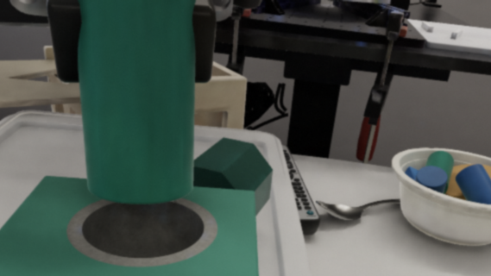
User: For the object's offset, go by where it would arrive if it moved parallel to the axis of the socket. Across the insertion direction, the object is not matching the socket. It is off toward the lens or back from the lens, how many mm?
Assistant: Back from the lens, 3.2 mm.

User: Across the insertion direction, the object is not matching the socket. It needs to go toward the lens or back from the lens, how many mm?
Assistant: Toward the lens, 3.2 mm.

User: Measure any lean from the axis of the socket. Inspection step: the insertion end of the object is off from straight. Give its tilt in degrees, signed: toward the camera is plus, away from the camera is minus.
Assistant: 7°

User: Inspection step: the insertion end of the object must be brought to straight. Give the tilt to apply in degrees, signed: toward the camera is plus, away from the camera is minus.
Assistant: -7°

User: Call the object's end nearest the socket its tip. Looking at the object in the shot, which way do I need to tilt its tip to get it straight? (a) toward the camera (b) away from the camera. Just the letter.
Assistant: b
